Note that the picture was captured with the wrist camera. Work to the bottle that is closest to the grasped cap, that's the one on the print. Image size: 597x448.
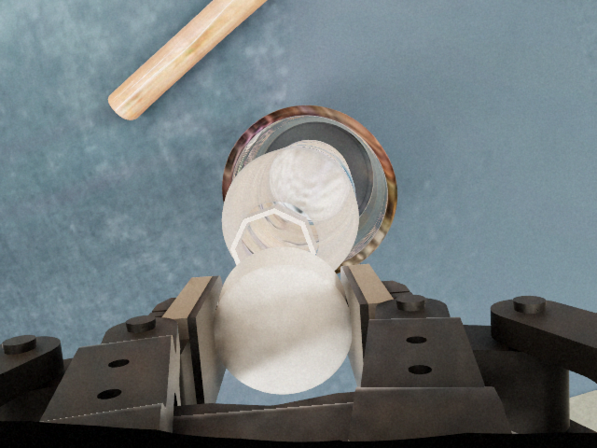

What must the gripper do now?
Tilt the grasped cap's rear end 5° left and 5° up in the image, pivoting on its leading end. Shift the grasped cap 6.1 mm left and 6.9 mm up in the image. Then guide it straight on.
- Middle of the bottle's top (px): (272, 251)
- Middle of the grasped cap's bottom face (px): (283, 308)
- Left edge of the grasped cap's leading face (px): (219, 309)
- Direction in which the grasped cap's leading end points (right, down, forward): [-0.02, -0.25, 0.97]
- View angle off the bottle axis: 13°
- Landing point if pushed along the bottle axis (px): (293, 274)
